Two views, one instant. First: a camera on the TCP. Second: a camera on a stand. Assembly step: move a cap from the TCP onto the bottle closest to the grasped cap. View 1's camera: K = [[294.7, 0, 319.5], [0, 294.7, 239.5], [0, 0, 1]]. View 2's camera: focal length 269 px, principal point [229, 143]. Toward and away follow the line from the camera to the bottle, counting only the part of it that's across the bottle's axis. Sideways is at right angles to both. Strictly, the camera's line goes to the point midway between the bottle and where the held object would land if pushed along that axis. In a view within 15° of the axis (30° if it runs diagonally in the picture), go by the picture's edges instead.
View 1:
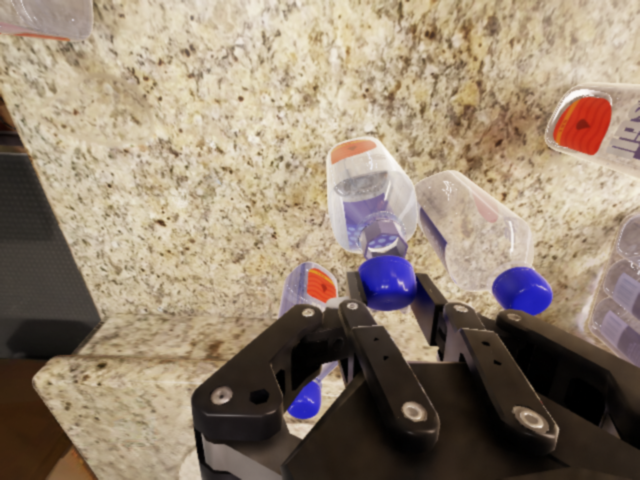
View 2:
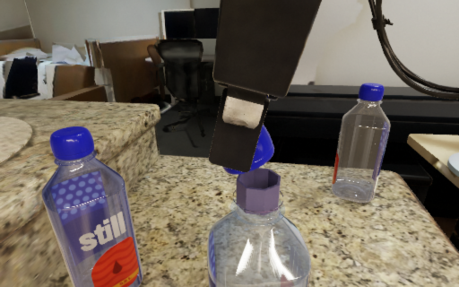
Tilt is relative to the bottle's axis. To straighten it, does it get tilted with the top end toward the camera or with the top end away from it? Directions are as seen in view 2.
Top toward
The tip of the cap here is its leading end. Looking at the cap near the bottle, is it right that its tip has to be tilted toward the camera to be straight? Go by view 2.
No
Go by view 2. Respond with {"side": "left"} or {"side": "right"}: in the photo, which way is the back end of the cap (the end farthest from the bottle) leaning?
{"side": "left"}
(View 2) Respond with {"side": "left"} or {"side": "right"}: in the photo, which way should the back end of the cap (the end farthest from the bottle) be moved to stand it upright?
{"side": "right"}
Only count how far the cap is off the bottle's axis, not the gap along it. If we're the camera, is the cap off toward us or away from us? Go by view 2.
away from us
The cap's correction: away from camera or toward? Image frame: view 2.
Toward the camera.
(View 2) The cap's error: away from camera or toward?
Away from the camera.
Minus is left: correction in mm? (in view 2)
5.3 mm
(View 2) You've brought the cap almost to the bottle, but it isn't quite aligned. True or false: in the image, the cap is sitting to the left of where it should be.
True
